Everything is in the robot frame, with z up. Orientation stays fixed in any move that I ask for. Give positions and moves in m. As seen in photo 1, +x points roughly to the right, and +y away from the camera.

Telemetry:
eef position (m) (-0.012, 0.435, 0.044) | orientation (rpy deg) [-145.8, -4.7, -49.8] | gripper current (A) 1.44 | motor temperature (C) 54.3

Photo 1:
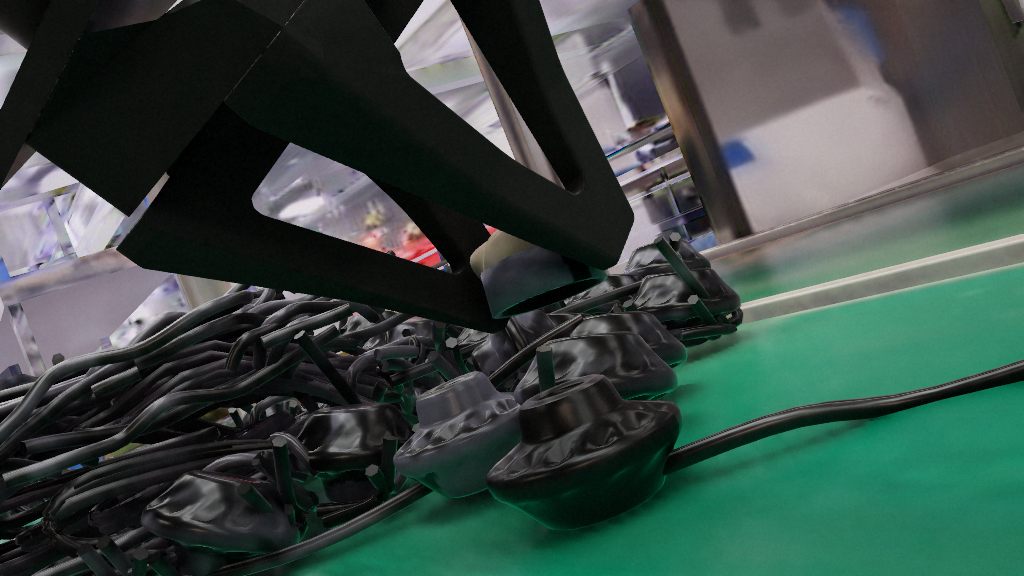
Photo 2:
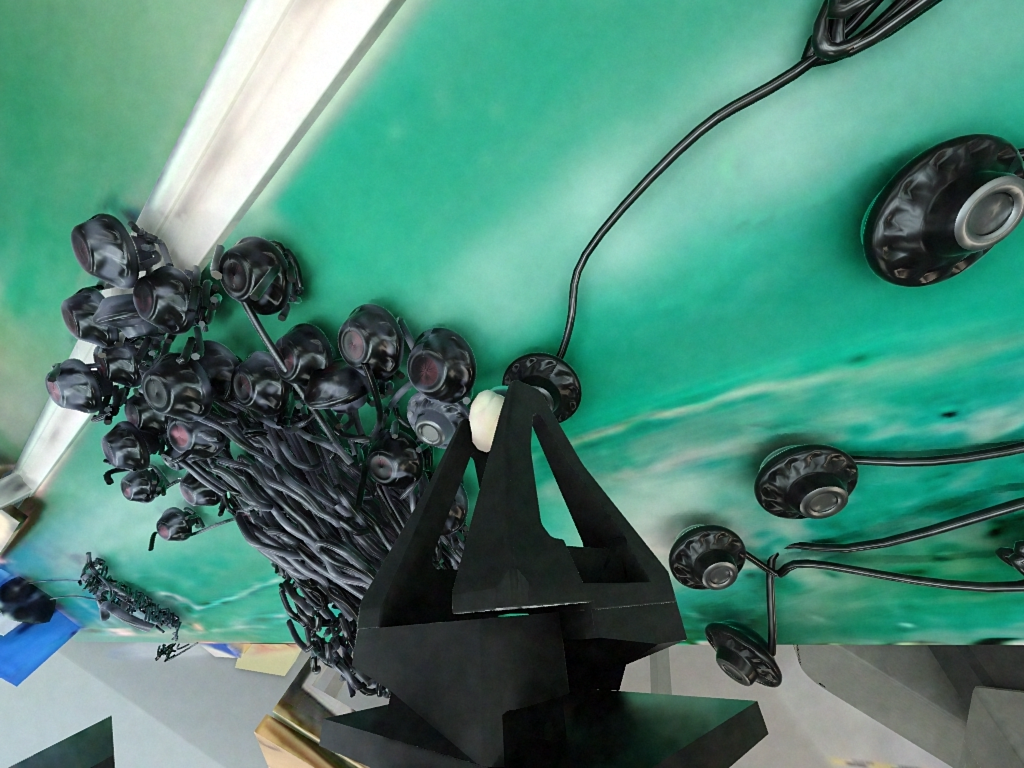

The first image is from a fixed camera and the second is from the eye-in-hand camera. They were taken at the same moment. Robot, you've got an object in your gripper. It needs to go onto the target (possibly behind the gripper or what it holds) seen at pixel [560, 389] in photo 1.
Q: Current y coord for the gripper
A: 0.435
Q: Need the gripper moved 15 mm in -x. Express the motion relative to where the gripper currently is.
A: (-0.015, 0.000, 0.000)
